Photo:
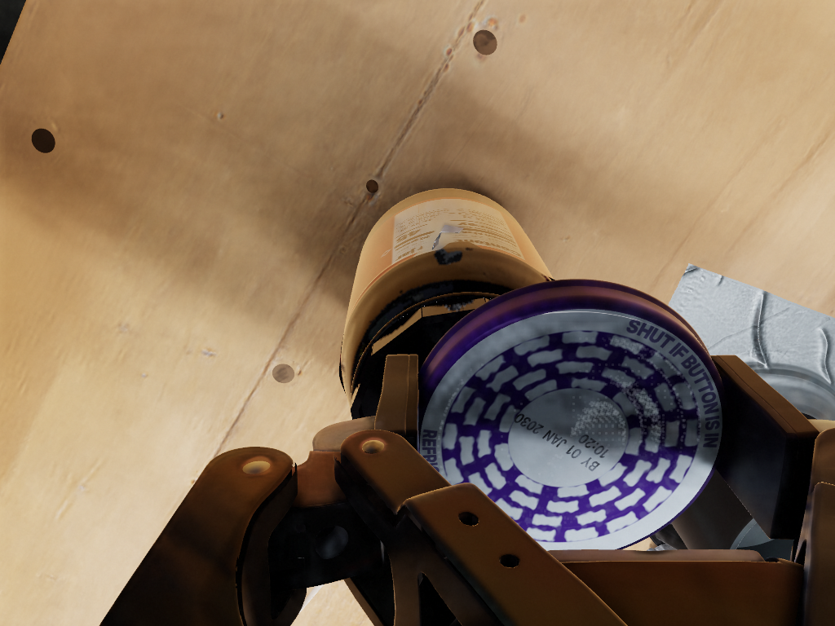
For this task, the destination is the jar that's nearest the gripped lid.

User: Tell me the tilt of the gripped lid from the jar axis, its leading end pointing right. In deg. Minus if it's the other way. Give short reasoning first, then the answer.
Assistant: Leading end at (561, 419)
10 mm back along its center line: (570, 446)
If it were straight, that would be at (571, 442)
The difference has a component of 1.9 px left
At about 4.93 px/mm, that's 1.9 / 4.93 = 0.4 mm
Its tail end leans asin(0.4 / 10) = 2° that way, so its leading end points right
So: 2
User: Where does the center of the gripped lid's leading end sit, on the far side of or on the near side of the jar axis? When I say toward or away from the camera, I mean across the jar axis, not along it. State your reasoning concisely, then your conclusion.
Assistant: Leading end at (561, 419), jar at (470, 420)
Gap along the axis ≈ 23.3 mm
Pushed straight on, it lands at (543, 374)
Its miss has a component of 24.6 px to the near side
Scale that way ≈ 3.6 px/mm
Offset = 24.6 / 3.6 = 6.8 mm
So: near side
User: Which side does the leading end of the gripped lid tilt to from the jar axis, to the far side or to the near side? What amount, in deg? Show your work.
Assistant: If it were straight, the gripped lid would be seen about 30° from end-on
It's seen about 35° from end-on
Its tail end leans 35 - 30 = 5° to the far side, so its leading end points to the near side
So: 5° to the near side
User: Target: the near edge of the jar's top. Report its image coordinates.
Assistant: (436, 312)
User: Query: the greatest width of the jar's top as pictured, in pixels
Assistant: 236
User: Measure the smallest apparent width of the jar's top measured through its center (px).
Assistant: 209
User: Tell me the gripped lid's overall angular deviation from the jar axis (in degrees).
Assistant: 6
